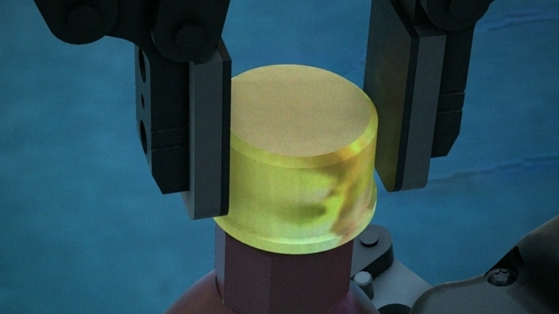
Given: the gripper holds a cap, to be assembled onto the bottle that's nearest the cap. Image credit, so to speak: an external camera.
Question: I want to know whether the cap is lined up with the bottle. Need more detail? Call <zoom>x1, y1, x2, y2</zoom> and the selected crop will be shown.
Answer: <zoom>170, 64, 420, 314</zoom>
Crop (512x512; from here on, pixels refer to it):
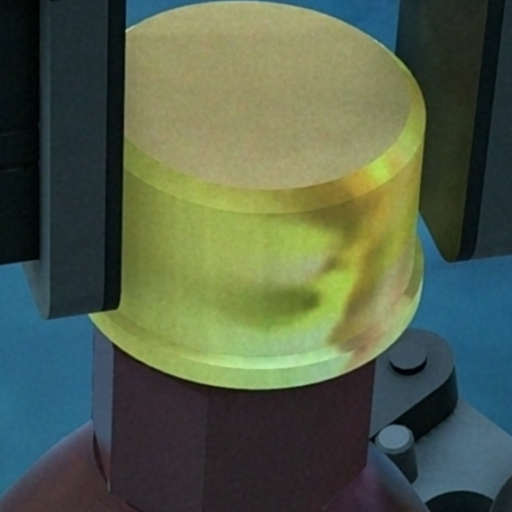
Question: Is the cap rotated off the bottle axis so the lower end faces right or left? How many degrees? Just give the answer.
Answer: 1° left
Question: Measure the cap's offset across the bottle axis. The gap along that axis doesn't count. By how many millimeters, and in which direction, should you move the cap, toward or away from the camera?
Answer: 1.4 mm away from the camera
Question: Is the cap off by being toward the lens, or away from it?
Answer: Toward the lens, 1.4 mm.
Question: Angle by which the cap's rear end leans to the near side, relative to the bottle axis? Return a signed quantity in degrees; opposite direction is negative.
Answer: 0
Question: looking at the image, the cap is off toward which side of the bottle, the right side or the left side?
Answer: the right side
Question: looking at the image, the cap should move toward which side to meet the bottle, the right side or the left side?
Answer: the left side
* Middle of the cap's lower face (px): (247, 276)
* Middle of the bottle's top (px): (237, 300)
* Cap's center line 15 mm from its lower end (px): (256, 155)
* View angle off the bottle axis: 48°
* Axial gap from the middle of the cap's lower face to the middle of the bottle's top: 4.3 mm
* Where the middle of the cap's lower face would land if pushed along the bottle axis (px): (246, 310)
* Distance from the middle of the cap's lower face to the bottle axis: 1.6 mm
